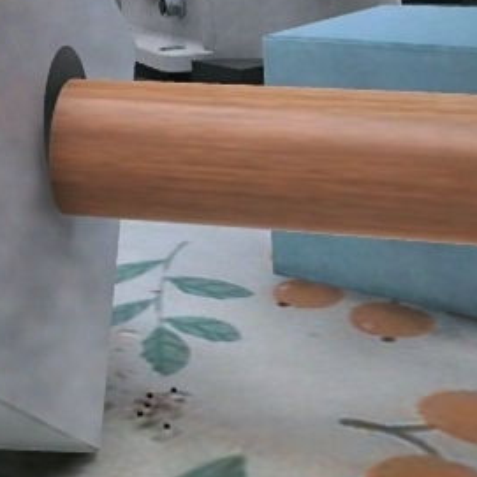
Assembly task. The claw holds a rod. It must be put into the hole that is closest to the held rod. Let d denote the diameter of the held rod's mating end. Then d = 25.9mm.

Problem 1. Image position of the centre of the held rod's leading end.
(68, 146)

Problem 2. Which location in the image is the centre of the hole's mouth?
(69, 123)

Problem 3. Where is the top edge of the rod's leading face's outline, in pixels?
(72, 77)

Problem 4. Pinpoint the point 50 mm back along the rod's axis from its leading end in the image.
(337, 162)

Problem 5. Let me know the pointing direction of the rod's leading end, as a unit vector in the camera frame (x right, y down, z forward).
[-0.98, -0.05, 0.17]

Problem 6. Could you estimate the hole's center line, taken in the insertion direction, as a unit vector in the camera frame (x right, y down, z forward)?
[-0.98, 0.03, 0.18]

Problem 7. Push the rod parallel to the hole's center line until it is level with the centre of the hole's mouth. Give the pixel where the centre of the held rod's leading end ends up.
(63, 146)

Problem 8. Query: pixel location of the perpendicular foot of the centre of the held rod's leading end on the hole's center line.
(74, 123)

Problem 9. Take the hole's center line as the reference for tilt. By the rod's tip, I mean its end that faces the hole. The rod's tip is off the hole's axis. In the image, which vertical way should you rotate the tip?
Down

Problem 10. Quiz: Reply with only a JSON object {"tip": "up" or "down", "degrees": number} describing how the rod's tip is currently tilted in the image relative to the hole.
{"tip": "up", "degrees": 4}

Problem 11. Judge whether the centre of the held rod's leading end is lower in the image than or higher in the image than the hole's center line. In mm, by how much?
Lower, 4.2 mm

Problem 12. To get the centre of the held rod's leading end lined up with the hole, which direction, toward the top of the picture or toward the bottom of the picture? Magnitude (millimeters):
Up, 4.2 mm

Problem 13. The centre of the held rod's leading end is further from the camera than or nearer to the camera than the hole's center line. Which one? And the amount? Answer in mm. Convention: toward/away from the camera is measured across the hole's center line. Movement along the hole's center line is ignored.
Nearer, 3.9 mm

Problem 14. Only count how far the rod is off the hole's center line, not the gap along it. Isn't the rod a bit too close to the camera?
Yes

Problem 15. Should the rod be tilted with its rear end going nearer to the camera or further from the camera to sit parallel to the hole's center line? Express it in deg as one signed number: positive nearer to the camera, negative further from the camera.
0
